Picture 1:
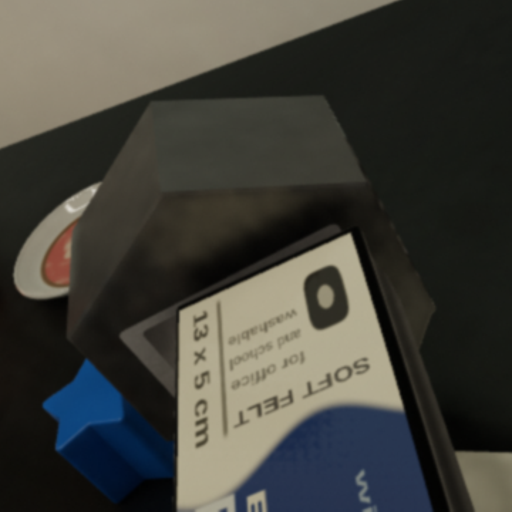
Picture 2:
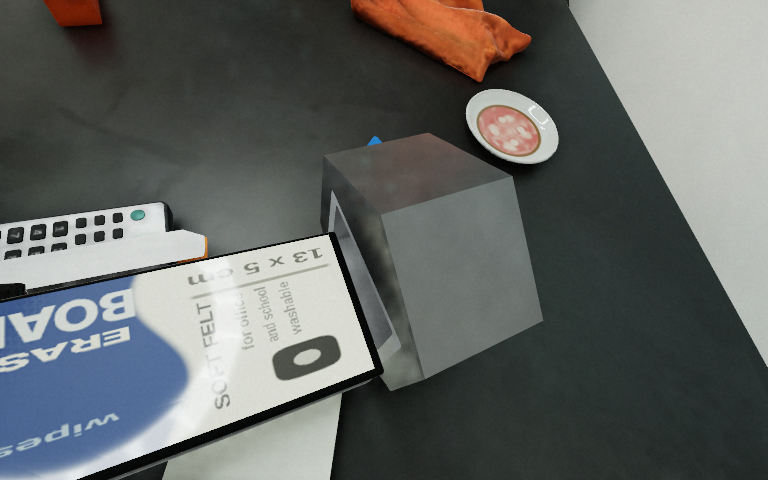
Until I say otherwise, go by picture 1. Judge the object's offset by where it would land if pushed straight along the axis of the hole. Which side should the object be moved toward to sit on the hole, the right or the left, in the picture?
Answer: left

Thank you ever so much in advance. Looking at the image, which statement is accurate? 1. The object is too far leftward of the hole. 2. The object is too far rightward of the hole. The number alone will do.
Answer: 2

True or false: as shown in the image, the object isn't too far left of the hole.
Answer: True

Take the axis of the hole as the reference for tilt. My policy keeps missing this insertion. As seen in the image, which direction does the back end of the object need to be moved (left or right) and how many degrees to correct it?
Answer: Right, 4 degrees

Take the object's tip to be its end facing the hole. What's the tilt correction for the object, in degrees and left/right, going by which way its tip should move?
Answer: 4° left

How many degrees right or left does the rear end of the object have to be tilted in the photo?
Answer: 4° right.

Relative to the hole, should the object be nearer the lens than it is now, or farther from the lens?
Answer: Farther

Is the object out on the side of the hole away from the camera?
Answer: No

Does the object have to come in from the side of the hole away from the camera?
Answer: No

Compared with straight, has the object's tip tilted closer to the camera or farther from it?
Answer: Farther from the camera.

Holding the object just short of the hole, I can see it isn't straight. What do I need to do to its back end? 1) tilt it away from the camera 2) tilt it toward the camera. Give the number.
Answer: 1

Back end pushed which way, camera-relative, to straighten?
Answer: Away from the camera.
